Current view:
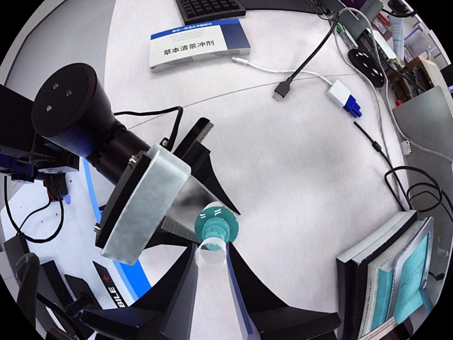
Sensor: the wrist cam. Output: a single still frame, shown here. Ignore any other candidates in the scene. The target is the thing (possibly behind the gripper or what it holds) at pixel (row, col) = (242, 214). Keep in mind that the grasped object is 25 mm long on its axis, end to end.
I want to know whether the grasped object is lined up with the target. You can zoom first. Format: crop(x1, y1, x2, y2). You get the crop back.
crop(160, 210, 260, 310)
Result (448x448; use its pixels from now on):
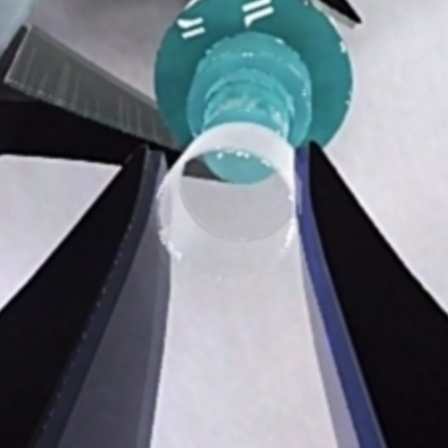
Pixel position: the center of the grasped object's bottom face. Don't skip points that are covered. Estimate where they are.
(240, 182)
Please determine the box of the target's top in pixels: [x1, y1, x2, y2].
[200, 107, 284, 186]
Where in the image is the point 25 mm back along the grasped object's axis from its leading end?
(226, 216)
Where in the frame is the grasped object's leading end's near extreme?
(251, 122)
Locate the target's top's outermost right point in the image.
(285, 154)
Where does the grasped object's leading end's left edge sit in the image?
(179, 170)
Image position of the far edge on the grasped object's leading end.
(230, 240)
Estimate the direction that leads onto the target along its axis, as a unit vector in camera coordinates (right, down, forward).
[-0.01, 0.09, 1.00]
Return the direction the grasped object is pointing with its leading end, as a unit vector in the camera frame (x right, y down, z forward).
[0.01, 0.28, 0.96]
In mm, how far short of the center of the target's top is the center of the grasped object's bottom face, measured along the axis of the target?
7.4 mm
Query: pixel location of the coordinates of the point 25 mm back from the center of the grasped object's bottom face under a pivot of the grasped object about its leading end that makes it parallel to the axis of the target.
(230, 248)
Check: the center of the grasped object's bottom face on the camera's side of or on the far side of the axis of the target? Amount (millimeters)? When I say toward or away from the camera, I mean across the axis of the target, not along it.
Far side, 3.6 mm
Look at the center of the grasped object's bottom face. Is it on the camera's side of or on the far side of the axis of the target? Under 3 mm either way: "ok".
Far side
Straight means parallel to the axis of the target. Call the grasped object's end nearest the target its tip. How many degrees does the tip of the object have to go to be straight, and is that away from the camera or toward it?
11°, toward the camera
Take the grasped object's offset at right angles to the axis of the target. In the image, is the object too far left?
No
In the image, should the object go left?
Yes
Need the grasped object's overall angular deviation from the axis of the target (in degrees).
11 degrees
